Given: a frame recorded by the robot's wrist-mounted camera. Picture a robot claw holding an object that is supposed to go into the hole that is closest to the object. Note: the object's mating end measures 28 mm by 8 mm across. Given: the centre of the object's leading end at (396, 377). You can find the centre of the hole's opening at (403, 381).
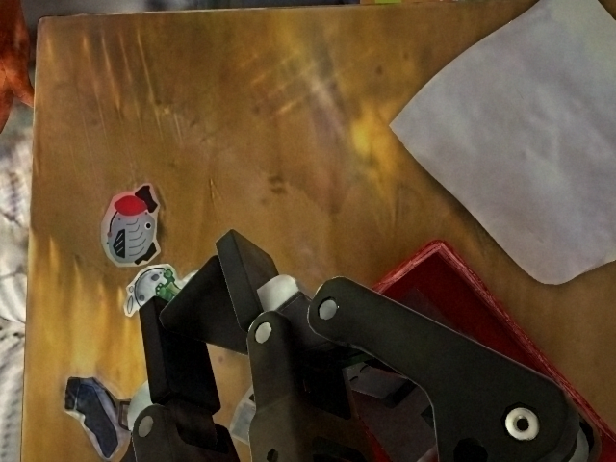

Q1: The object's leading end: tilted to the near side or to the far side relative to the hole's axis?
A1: Near side

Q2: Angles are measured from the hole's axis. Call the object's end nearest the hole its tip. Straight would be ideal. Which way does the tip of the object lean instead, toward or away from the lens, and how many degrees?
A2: Toward the lens, 3°

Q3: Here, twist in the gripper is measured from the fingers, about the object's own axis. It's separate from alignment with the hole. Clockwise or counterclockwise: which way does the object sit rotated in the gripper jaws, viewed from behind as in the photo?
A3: Counterclockwise

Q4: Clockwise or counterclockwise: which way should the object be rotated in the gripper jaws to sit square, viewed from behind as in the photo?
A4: Clockwise

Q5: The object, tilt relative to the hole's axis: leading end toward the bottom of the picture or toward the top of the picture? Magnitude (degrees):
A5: 0°

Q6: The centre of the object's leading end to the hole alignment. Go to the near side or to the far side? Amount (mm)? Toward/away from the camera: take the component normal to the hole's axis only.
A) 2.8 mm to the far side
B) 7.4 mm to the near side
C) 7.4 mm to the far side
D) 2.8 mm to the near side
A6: D

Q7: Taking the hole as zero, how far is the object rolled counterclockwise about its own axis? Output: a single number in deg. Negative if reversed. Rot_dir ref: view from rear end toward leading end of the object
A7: 1

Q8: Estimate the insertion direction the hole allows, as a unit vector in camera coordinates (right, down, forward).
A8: [0.48, 0.36, 0.80]

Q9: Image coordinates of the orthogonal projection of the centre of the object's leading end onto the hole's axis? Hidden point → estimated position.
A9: (401, 380)

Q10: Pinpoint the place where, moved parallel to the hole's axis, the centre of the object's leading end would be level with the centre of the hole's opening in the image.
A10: (399, 378)
